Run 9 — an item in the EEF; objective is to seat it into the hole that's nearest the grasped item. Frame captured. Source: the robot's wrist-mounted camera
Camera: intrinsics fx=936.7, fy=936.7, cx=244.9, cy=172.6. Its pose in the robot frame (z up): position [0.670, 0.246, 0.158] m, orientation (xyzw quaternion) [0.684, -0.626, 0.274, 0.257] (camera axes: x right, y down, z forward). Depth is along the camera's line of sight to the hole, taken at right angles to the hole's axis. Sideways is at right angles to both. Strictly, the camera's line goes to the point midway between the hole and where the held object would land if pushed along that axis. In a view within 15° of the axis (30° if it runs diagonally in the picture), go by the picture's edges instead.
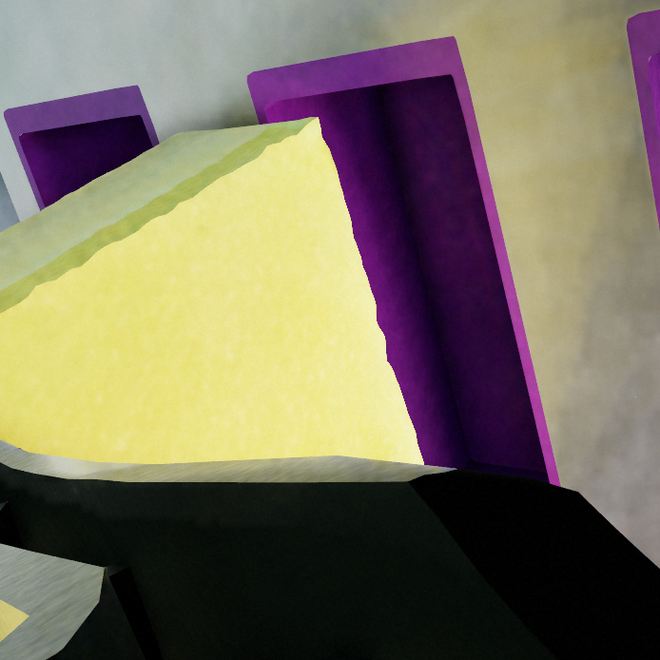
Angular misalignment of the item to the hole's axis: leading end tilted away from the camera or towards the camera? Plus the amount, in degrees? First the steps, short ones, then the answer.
If it were straight, the item would be seen about 46° from end-on
It's seen about 54° from end-on
Its tail end leans 54 - 46 = 8° away from the camera, so its leading end points towards the camera
Answer: Towards, 8°
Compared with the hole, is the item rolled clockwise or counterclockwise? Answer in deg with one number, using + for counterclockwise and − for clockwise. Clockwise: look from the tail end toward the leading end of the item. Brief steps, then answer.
Across its leading end, its midline runs from x=251, y=119 to x=411, y=613
Matched to the hole, that would run from x=256, y=118 to x=406, y=611
So it's rolled about 1° counterclockwise
Answer: 1
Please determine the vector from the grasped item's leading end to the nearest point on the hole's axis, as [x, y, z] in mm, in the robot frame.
[0.5, -2.0, 9.6]
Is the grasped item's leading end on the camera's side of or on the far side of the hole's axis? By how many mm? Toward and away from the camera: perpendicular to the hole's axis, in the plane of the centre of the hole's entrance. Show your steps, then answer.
Leading end at x=338, y=388, hole at x=429, y=377
Gap along the axis ≈ 4.0 mm
Pushed straight in, it lands at x=352, y=369
Its miss has a component of 37.7 px away from the camera
Scale that way ≈ 6.23 px/mm
Offset = 37.7 / 6.23 = 6.1 mm
Answer: Far side, 6.1 mm
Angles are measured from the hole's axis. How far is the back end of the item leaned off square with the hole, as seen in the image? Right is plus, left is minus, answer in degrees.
-8°
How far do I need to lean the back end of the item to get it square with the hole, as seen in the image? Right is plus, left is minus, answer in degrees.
8°
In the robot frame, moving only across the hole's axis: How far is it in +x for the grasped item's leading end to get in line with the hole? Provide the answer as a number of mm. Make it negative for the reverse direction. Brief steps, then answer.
Move right ≈ 7.8 mm, along [-0.50, -0.46, 0.74]
Move away from the camera ≈ -6.1 mm, along [-0.72, -0.25, -0.64]
x: 7.8 × -0.5 + -6.1 × -0.72 = 0.5 mm
Answer: 0.5
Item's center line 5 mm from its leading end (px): x=312, y=413
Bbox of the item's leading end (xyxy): [186, 114, 483, 642]
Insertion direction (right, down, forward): [0.50, -0.41, 0.76]
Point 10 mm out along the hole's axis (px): x=396, y=431
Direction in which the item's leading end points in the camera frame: [0.65, -0.42, 0.63]
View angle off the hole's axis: 42°
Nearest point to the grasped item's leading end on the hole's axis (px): x=416, y=397
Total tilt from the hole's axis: 12°
